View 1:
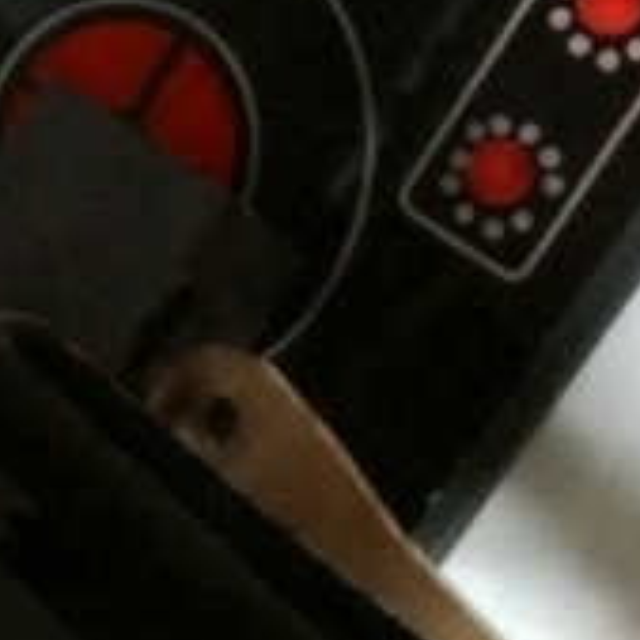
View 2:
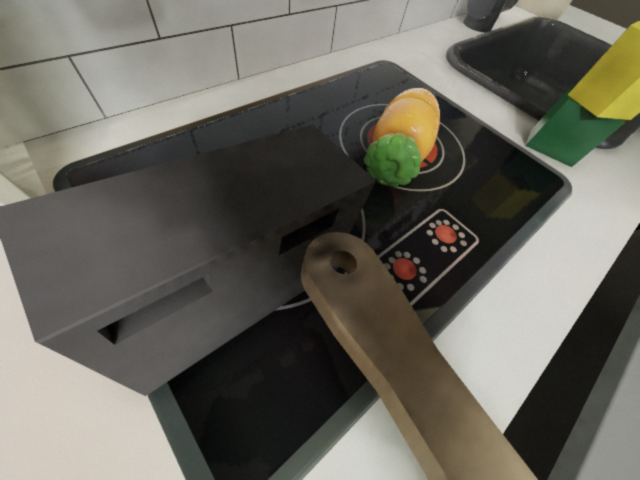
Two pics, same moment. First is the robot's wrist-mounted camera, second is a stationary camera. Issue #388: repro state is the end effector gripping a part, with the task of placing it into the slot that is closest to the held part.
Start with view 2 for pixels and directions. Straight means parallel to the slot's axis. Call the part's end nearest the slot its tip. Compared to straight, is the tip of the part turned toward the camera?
No
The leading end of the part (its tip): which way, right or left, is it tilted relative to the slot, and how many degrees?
Right, 8°
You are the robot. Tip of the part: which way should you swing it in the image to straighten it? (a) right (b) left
b
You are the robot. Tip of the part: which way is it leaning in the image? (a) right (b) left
a
